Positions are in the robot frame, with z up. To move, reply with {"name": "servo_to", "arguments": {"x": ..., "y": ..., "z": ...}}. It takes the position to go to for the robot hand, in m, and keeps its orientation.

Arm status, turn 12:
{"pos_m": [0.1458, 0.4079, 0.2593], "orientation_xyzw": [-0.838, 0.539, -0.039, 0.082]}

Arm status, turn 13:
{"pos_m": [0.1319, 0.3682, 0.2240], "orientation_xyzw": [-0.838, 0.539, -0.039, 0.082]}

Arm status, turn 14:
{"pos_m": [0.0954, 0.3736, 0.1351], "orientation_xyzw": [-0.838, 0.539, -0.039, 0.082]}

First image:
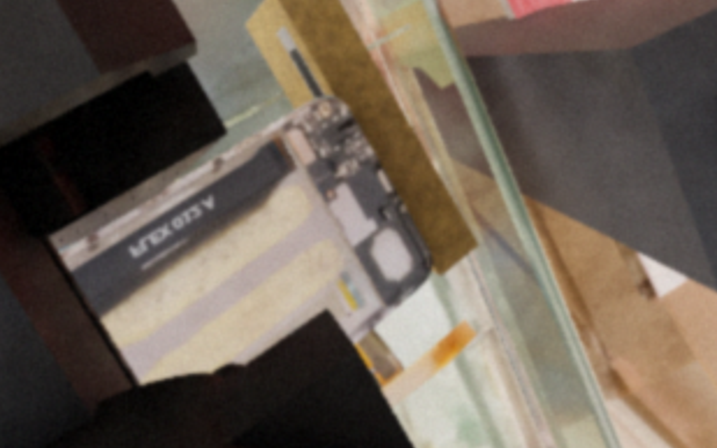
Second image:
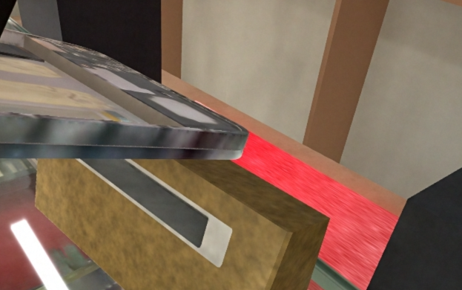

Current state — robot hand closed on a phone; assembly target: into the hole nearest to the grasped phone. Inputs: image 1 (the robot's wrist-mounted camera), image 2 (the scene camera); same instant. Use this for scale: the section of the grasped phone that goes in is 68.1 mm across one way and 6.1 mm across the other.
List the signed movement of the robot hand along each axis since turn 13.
[-0.0365, 0.0054, -0.0889]
